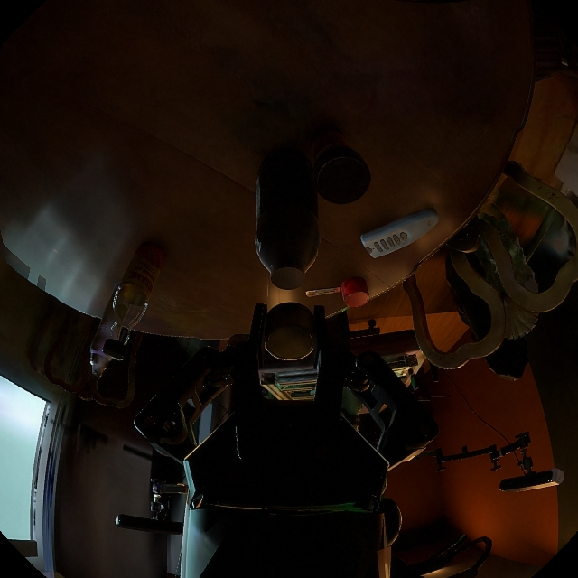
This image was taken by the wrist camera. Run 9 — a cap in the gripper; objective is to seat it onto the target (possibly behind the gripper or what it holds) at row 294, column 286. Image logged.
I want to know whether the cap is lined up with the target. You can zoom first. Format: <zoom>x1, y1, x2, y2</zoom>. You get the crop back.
<zoom>230, 240, 350, 360</zoom>
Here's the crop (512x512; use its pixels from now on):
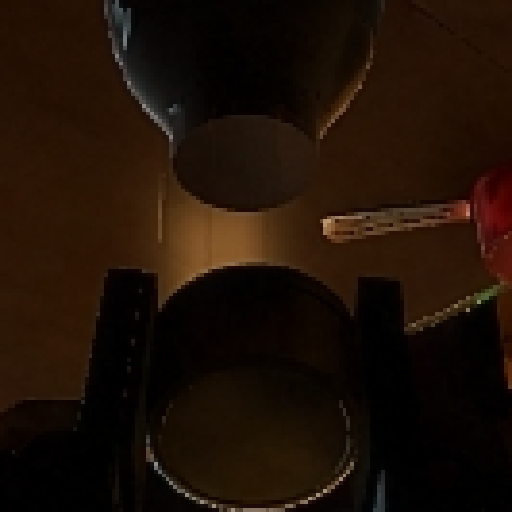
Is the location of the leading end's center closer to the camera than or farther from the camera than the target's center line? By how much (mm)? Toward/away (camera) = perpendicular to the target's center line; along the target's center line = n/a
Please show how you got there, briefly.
Leading end at (253, 349), target at (240, 232)
Gap along the axis ≈ 17.5 mm
Pushed straight on, it lands at (252, 260)
Its miss has a component of 27.5 px farther from the camera
Scale that way ≈ 3.66 px/mm
Offset = 27.5 / 3.66 = 7.5 mm
Final answer: Farther, 7.5 mm
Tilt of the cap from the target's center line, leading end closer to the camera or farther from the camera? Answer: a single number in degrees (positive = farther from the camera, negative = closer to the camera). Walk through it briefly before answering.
If it were straight, the cap would be seen about 58° from end-on
It's seen about 40° from end-on
Its rear end leans 58 - 40 = 18° closer to the camera, so its leading end points farther from the camera
Final answer: 18
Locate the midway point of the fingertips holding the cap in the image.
(254, 322)
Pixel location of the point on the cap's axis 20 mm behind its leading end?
(254, 439)
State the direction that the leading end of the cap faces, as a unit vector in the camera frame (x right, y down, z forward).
[-0.01, -0.54, 0.84]
